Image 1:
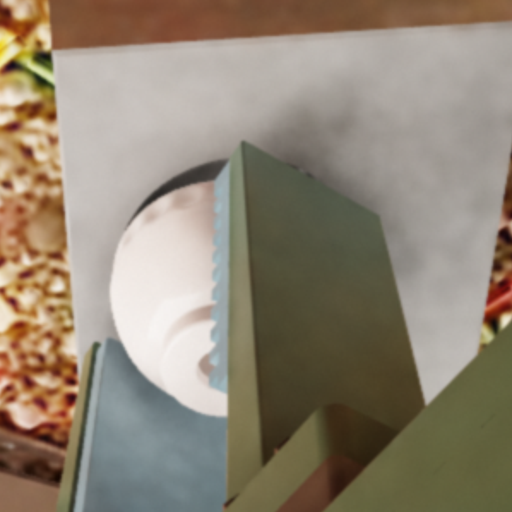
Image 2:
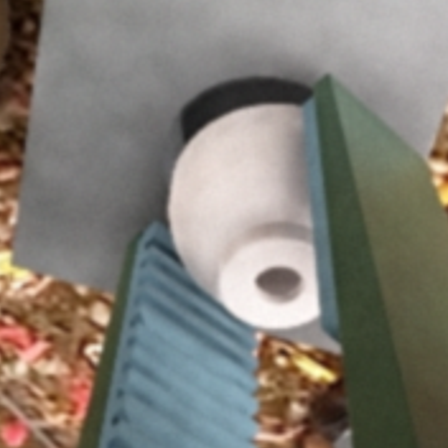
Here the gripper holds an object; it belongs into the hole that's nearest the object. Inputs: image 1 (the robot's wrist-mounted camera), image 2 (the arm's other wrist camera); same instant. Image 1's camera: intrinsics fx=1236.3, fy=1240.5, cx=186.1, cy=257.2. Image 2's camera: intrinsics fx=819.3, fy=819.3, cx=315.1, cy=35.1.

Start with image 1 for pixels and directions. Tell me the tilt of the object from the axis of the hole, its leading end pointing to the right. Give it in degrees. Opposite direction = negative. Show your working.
Leading end at (226, 275)
10 mm back along its center line: (224, 315)
If it were straight, that would be at (235, 315)
The difference has a component of 10.5 px to the left
At about 6.75 px/mm, that's 10.5 / 6.75 = 1.6 mm
Its rear end leans asin(1.6 / 10) = 9° that way, so its leading end points to the right
Answer: 9

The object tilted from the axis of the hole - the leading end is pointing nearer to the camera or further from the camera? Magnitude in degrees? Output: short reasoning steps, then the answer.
If it were straight, the object would be seen about 38° from end-on
It's seen about 36° from end-on
Its rear end leans 38 - 36 = 2° nearer to the camera, so its leading end points further from the camera
Answer: 2° further

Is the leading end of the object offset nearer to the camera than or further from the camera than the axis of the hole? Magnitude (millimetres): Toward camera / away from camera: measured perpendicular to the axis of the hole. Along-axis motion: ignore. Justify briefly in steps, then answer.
Image 1: leading end at (226, 275), hole at (235, 258)
Image 2: leading end at (274, 189), hole at (266, 170)
Let g be the gap along the axis, d the offset away from image 1's camera, and s the offset to the right in image 1
s ≈ -2.1 mm
In image 1 it looks 2.2 mm out along the axis: 0.6 g + 0.8 d + 0.01 s = 2.2
In image 2 it looks 2.8 mm out along the axis: 0.57 g - 0.81 d + 0.15 s = 2.8
Solving: g = 4.6 mm, d = -0.6 mm
Answer: 0.6 mm nearer
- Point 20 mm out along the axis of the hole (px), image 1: (256, 338)
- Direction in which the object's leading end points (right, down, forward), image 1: [0.04, -0.57, 0.82]
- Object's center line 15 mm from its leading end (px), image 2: (277, 249)
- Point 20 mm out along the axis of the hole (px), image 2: (248, 243)
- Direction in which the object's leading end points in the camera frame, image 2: [-0.07, -0.46, 0.89]
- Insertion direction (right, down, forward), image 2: [0.09, -0.41, 0.91]
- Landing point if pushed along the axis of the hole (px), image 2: (278, 174)
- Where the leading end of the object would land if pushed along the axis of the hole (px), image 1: (221, 258)
